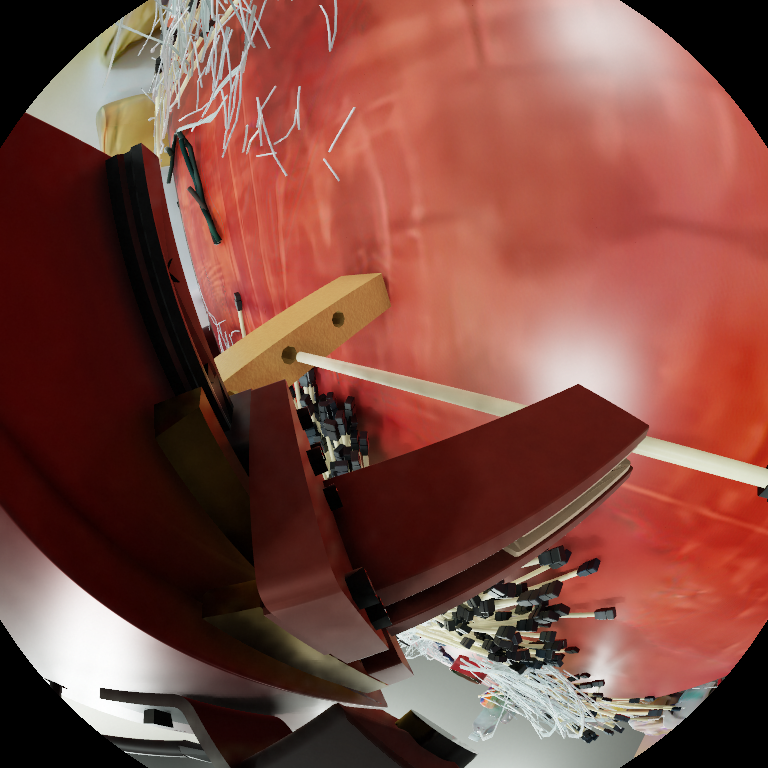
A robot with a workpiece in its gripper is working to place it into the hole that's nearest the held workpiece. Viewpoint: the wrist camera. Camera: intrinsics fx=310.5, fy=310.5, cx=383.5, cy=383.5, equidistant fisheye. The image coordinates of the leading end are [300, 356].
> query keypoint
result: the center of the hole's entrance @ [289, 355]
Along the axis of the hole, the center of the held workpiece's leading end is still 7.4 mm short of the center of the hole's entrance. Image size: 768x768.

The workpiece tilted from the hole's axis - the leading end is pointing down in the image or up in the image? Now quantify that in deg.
Up, 1 degree
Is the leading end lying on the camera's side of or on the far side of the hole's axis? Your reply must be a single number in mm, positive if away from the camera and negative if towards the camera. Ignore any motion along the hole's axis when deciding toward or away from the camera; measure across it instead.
1.5
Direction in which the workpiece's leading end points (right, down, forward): [-0.75, -0.20, 0.63]
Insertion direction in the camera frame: [-0.76, -0.18, 0.63]
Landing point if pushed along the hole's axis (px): [292, 355]
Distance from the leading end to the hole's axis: 1.6 mm
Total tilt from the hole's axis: 1 degree
